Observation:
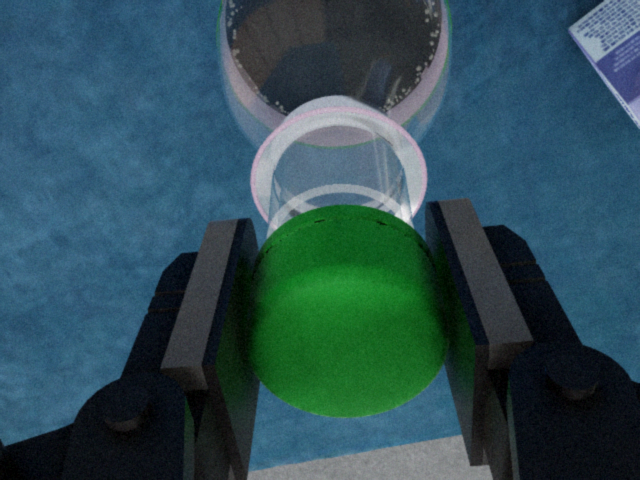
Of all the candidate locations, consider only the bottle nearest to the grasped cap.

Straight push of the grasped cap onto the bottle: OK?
No. Swing the grasped cap's rear end 7.3° away from the camera, pivoting on its leading end. Shift the grasped cap 4.9 mm toward the camera. Then push it straight on.
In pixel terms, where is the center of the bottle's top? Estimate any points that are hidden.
(340, 245)
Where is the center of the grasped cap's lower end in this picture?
(344, 283)
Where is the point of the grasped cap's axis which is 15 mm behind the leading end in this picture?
(346, 345)
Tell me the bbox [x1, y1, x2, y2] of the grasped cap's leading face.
[252, 204, 435, 349]
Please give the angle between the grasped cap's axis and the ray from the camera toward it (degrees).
37.6°
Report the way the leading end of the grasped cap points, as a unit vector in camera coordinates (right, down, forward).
[0.01, -0.55, 0.83]
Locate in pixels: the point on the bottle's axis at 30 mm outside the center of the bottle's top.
(345, 398)
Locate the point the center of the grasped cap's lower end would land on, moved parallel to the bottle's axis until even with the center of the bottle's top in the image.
(343, 266)
